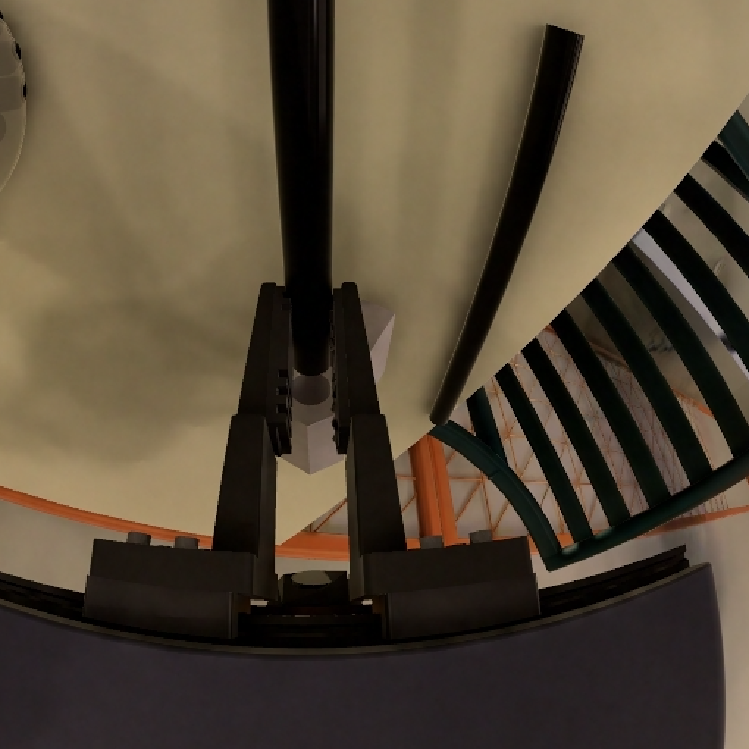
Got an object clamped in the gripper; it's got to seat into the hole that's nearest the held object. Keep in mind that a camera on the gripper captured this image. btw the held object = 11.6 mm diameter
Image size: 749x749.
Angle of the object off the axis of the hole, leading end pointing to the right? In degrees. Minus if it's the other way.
1

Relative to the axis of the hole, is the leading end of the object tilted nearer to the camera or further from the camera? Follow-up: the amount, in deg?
Nearer, 2°

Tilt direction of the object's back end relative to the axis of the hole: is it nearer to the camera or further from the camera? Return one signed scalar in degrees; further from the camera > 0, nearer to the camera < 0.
2

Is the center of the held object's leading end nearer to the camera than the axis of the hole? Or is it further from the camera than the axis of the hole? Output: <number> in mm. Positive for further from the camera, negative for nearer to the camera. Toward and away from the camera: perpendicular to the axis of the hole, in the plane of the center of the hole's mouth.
-4

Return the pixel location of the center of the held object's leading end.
(311, 360)

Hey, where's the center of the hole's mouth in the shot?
(310, 388)

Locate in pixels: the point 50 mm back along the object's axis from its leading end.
(305, 200)

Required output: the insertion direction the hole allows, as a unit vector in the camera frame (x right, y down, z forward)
[-0.01, 0.63, 0.78]

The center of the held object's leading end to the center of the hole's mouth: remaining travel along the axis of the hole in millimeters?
20 mm

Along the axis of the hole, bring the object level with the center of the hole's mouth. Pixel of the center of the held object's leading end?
(312, 398)
